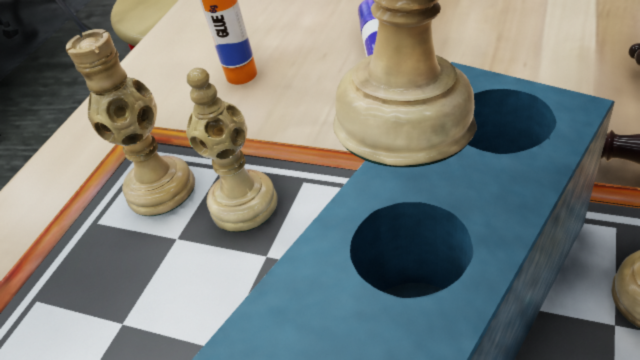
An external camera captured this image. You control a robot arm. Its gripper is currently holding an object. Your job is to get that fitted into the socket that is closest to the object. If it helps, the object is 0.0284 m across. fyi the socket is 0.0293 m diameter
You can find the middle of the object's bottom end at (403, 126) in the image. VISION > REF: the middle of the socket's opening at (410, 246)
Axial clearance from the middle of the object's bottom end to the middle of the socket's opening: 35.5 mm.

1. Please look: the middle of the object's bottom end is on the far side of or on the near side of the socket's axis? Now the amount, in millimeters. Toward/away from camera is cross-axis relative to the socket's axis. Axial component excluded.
far side, 3.0 mm

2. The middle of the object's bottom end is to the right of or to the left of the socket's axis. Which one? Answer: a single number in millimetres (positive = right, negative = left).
0.4

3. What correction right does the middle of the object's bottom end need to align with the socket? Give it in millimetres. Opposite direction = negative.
-0.4

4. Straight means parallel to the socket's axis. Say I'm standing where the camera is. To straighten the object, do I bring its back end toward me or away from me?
Toward

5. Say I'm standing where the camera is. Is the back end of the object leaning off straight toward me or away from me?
Away

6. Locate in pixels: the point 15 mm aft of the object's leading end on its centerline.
(405, 60)

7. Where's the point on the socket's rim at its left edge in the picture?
(349, 249)

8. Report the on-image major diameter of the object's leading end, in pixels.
141 px

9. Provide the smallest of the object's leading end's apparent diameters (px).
78 px

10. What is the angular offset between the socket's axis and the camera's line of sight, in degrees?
38°

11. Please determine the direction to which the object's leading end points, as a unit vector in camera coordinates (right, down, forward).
[0.07, 0.77, 0.63]

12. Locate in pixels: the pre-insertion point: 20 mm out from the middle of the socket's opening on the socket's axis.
(406, 189)

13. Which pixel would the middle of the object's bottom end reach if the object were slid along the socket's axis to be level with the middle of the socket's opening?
(411, 236)

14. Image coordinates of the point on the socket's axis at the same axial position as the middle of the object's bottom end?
(402, 136)
